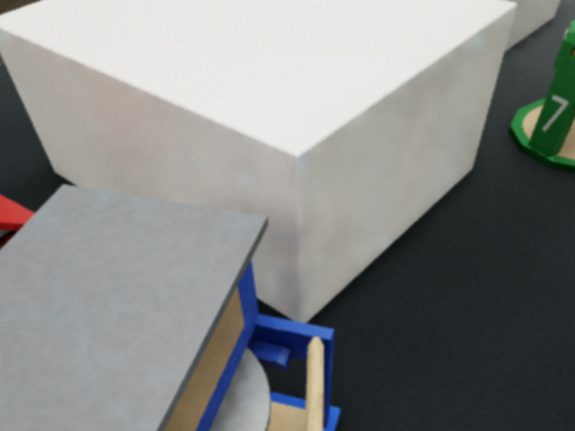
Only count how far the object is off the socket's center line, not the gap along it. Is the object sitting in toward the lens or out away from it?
in
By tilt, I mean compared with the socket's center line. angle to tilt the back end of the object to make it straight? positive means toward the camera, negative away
+4°
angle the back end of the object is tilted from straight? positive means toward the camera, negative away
-4°
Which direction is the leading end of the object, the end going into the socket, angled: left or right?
left
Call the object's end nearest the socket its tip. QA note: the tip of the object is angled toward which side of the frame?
Left
